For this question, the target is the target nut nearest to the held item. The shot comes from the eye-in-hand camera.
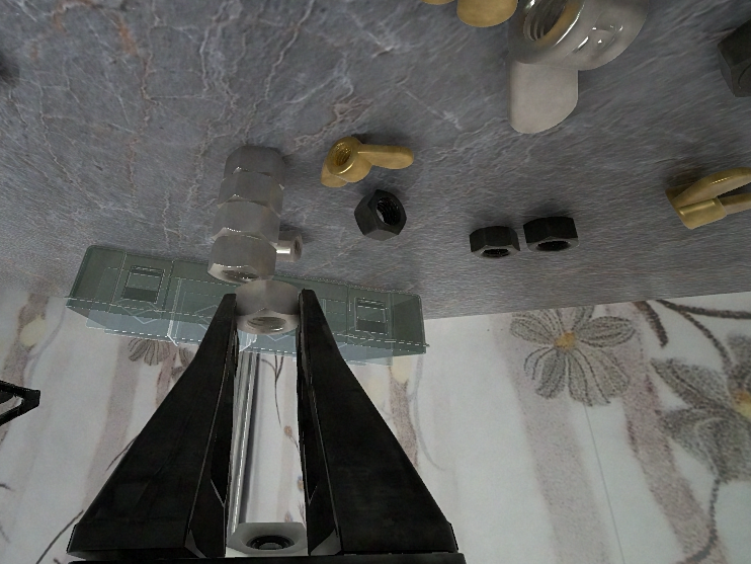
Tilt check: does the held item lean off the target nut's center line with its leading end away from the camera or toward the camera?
away
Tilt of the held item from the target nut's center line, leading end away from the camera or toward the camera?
away
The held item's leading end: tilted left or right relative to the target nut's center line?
left
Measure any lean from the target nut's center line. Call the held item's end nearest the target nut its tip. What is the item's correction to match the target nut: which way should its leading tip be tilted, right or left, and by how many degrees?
Right, 6 degrees
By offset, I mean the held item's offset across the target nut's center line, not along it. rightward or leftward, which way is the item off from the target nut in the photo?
rightward
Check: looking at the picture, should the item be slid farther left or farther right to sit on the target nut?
Farther left
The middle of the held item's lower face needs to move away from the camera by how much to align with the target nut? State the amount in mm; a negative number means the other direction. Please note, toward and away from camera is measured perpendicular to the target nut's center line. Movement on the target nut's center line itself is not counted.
-4
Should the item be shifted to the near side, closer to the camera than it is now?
Yes
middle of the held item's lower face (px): [266, 292]
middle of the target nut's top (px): [239, 277]
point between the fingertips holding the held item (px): [266, 304]
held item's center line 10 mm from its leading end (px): [266, 317]
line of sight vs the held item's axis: 66°
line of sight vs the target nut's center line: 76°
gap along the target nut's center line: 4 mm
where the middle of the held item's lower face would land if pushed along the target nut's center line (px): [267, 283]
